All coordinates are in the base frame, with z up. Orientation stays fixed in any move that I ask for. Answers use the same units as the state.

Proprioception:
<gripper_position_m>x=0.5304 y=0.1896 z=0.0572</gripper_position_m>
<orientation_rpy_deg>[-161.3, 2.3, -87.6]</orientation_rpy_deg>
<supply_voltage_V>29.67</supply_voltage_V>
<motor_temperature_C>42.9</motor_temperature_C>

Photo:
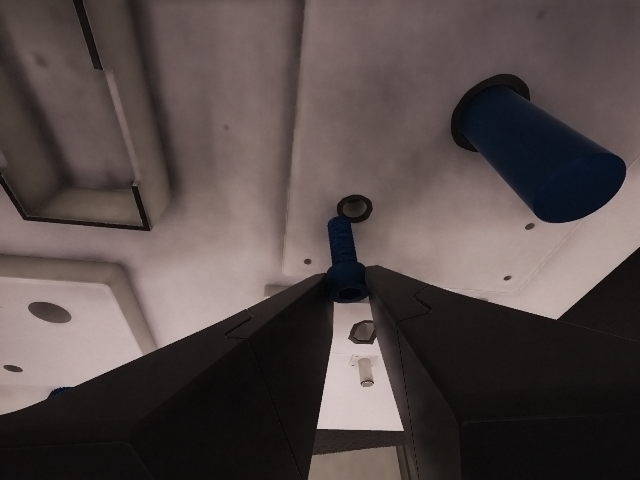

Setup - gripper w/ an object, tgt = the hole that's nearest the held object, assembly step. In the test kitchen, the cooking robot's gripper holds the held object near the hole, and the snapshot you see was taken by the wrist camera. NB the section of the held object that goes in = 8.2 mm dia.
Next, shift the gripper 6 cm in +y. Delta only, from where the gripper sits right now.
x=0.0000 y=0.0600 z=0.0000
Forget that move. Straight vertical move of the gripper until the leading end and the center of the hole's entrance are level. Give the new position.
x=0.5304 y=0.1896 z=0.0529
